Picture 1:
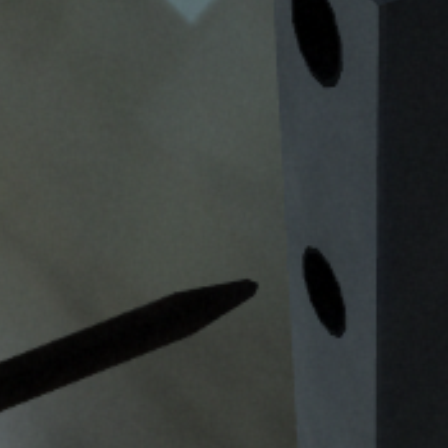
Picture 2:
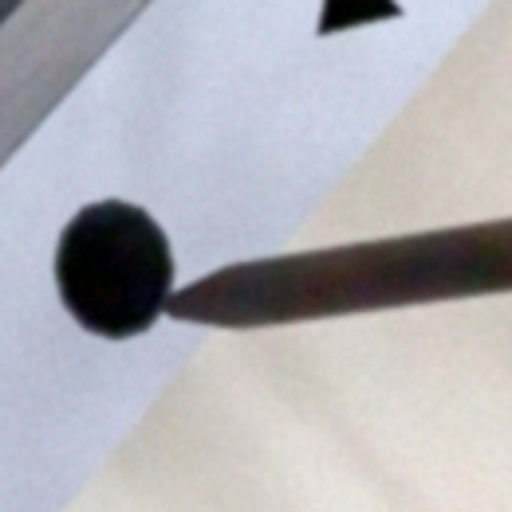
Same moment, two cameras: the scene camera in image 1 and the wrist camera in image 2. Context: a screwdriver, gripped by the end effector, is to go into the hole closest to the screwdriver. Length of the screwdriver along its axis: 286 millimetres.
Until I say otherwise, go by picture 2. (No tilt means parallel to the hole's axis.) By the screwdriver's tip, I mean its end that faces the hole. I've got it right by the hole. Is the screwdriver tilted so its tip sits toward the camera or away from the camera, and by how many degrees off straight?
Tip toward the camera, 3°

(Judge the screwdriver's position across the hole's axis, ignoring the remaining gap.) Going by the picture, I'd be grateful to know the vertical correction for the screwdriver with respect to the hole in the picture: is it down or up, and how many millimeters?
Up, 3.4 mm

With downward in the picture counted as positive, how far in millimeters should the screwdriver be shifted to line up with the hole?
-3.4 mm
